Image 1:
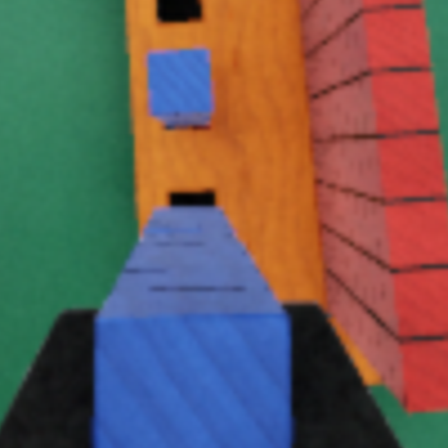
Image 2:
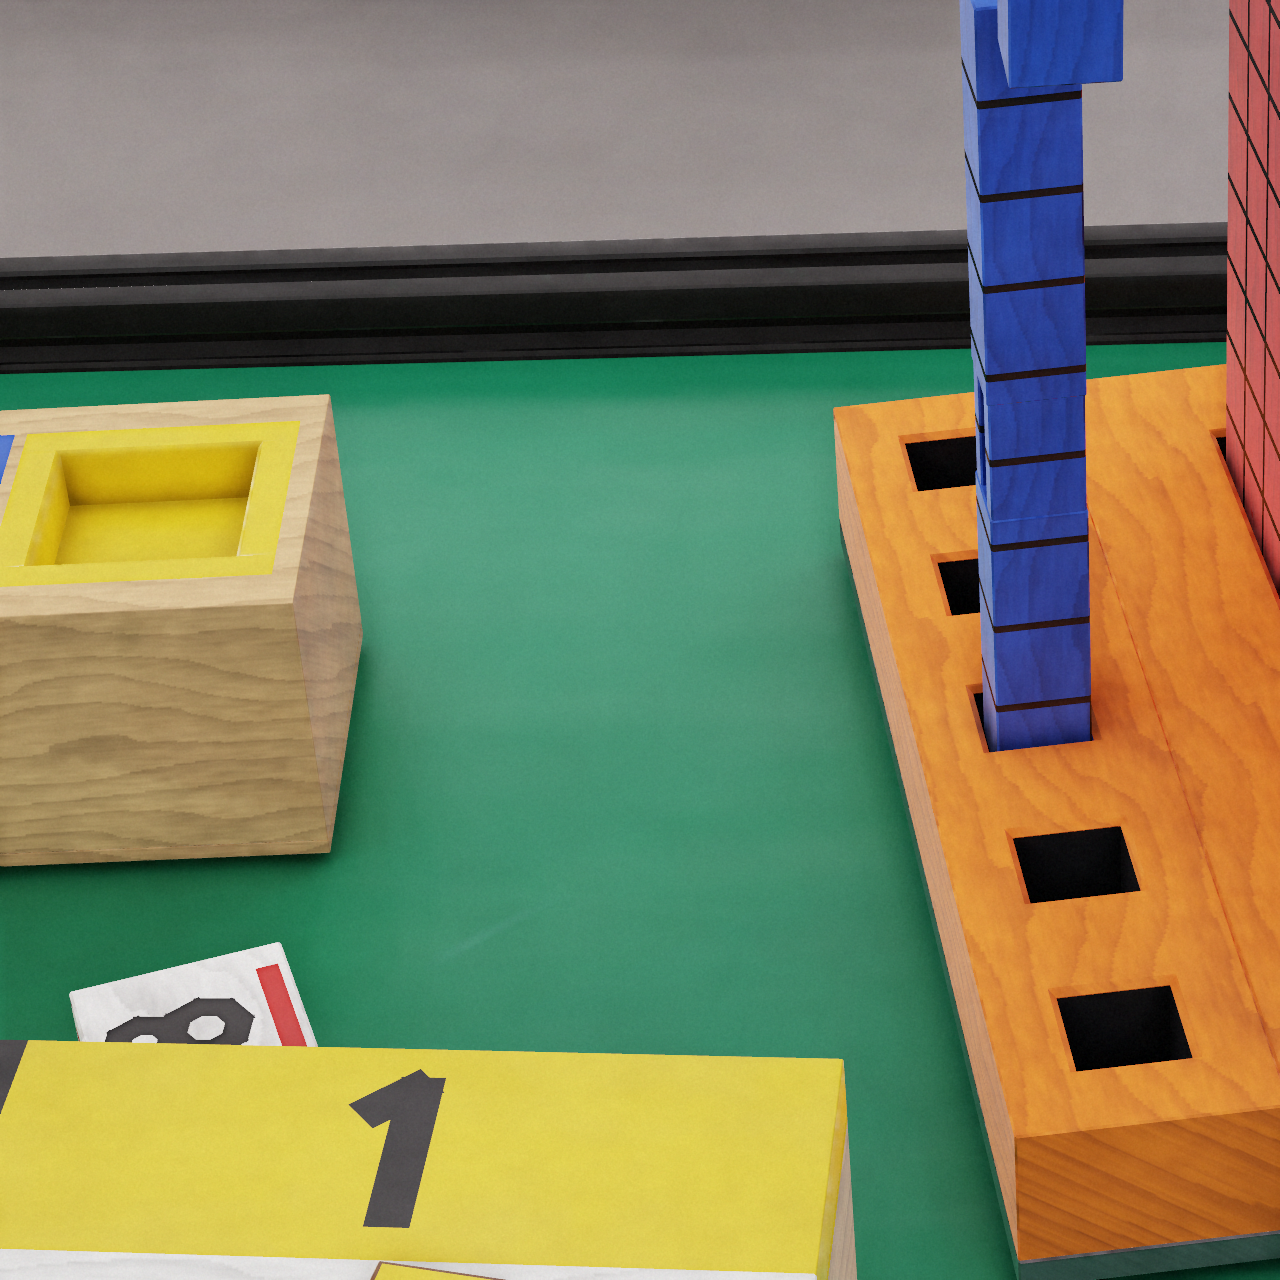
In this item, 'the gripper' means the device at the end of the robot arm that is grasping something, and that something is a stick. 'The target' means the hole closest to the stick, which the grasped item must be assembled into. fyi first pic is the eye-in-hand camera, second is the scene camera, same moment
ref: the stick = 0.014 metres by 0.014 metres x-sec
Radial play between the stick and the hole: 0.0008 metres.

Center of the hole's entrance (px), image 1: [192, 215]
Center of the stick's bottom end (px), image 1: [187, 242]
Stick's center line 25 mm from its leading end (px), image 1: [188, 254]
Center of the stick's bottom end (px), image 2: [1059, 60]
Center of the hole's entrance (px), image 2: [1076, 859]
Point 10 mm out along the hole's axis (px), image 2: [1075, 802]
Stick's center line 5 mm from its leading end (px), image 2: [1059, 24]
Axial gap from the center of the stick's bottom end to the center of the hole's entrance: 122.8 mm
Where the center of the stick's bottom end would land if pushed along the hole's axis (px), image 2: [1074, 847]
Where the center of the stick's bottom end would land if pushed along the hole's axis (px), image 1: [192, 206]

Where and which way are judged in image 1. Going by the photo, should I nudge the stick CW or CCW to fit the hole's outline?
Nudge it 4° CCW.

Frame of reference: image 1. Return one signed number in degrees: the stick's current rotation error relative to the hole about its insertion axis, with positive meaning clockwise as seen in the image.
4

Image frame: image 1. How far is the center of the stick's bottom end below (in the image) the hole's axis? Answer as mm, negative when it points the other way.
-2.8

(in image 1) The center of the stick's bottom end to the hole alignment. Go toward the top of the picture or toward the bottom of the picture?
Down

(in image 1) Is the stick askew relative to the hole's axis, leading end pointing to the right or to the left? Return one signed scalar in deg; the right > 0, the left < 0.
-1

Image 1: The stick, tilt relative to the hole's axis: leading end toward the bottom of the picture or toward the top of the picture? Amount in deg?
0°
